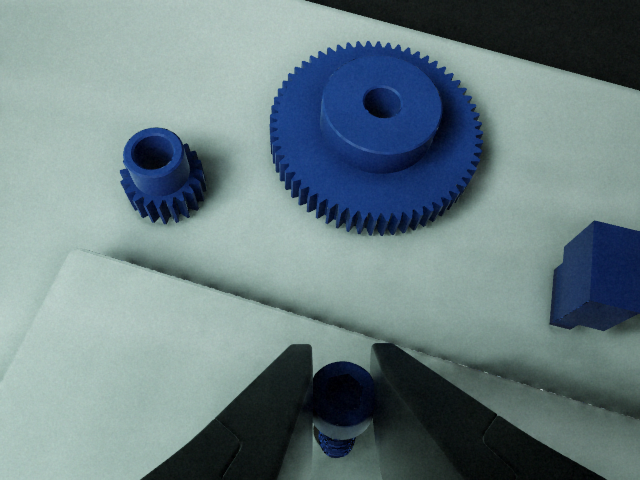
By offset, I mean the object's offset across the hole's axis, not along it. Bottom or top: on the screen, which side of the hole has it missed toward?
bottom
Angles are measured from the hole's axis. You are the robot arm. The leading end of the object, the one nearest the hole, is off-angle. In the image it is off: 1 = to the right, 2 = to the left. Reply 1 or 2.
1
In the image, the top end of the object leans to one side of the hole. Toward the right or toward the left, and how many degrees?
Toward the left, 2°
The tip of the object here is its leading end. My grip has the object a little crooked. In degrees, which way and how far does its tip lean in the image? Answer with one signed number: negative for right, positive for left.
-2°
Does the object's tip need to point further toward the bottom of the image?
No
